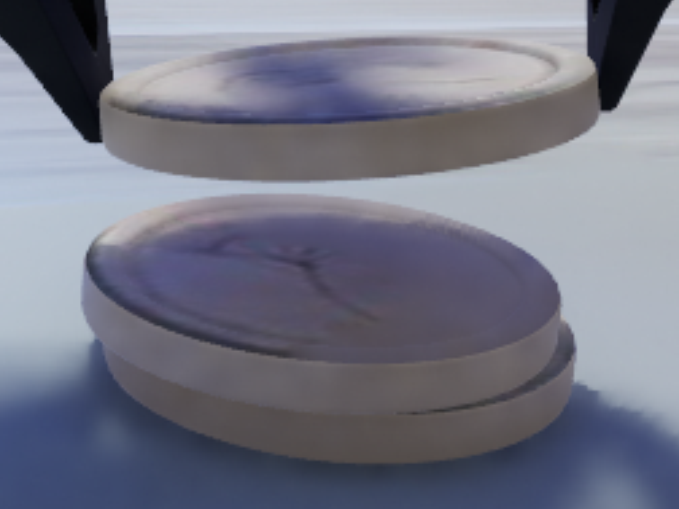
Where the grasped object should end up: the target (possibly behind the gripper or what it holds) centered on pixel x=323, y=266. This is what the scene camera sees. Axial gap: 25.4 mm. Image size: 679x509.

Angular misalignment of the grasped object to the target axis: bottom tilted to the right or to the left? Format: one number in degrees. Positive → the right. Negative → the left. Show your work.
Bottom at [350, 127]
10 mm back along its center line: [347, 66]
If it were straight, that would be at [355, 67]
The difference has a component of 9.0 px to the left
At about 6.31 px/mm, that's 9.0 / 6.31 = 1.4 mm
Its rear end leans asin(1.4 / 10) = 8° that way, so its bottom points to the right
So: +8
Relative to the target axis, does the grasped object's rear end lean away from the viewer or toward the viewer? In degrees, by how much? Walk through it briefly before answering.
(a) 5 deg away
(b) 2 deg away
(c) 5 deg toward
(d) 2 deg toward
If it were straight, the grasped object would be seen about 74° from end-on
It's seen about 79° from end-on
Its rear end leans 79 - 74 = 5° away from the viewer, so its bottom points toward the viewer
So: a
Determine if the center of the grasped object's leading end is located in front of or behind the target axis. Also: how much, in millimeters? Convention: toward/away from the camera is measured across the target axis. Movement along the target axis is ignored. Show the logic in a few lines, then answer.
Bottom at [350, 127], target at [323, 266]
Gap along the axis ≈ 25.4 mm
Pushed straight on, it lands at [337, 277]
Its miss has a component of 9.4 px toward the viewer
Scale that way ≈ 2.11 px/mm
Offset = 9.4 / 2.11 = 4.5 mm
So: in front, 4.5 mm
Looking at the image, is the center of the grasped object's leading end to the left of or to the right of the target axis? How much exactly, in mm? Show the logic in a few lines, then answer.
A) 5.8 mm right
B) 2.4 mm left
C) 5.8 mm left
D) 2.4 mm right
Bottom at [350, 127], target at [323, 266]
Gap along the axis ≈ 25.4 mm
Pushed straight on, it lands at [337, 277]
Its miss has a component of 14.8 px to the right
Scale that way ≈ 6.09 px/mm
Offset = 14.8 / 6.09 = 2.4 mm
So: D
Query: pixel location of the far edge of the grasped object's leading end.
[356, 84]
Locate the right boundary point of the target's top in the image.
[561, 287]
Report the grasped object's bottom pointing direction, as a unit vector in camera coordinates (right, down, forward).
[0.06, 0.98, 0.18]
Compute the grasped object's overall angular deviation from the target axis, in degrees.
9 deg
